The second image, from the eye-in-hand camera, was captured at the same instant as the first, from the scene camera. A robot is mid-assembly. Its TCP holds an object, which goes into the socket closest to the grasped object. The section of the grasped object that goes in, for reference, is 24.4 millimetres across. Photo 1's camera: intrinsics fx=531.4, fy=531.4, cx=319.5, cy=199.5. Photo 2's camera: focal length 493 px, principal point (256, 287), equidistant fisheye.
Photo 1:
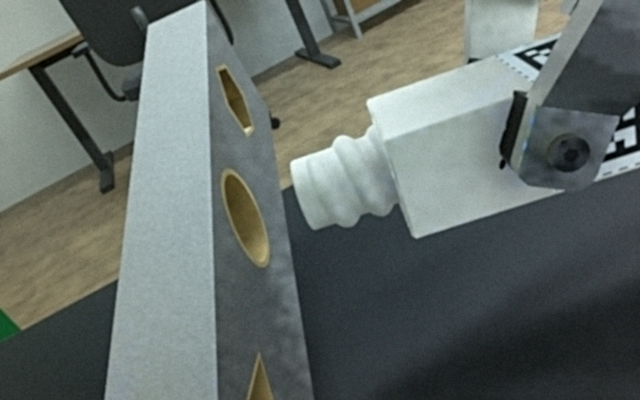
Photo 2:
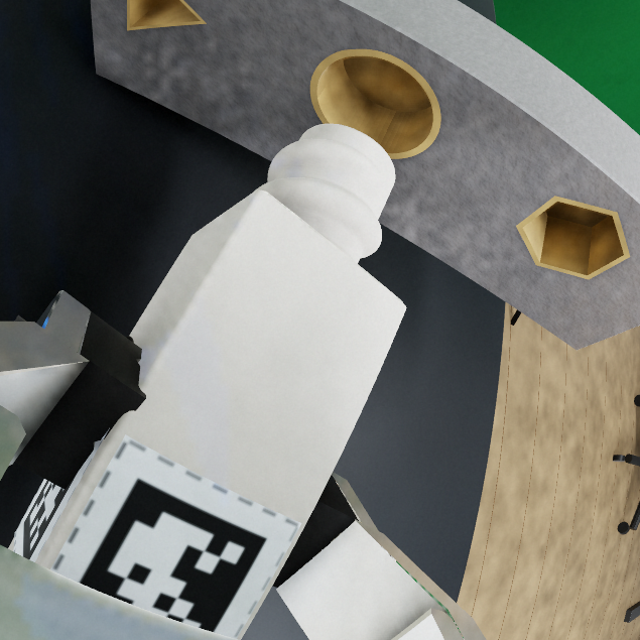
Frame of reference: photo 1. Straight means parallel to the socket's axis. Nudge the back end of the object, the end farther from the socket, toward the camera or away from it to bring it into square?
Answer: Toward the camera

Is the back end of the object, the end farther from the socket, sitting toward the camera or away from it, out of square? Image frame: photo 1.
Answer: Away from it

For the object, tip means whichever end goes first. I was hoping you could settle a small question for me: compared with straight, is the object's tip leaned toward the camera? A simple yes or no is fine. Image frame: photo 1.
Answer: Yes

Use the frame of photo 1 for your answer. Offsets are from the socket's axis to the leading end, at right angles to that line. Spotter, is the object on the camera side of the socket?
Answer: No

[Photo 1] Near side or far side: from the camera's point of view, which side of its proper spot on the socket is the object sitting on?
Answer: Far side

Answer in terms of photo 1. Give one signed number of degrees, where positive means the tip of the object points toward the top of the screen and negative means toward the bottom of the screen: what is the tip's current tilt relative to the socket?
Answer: 3

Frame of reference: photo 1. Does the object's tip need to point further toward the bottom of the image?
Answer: Yes

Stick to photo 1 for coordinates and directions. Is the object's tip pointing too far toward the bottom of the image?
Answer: No
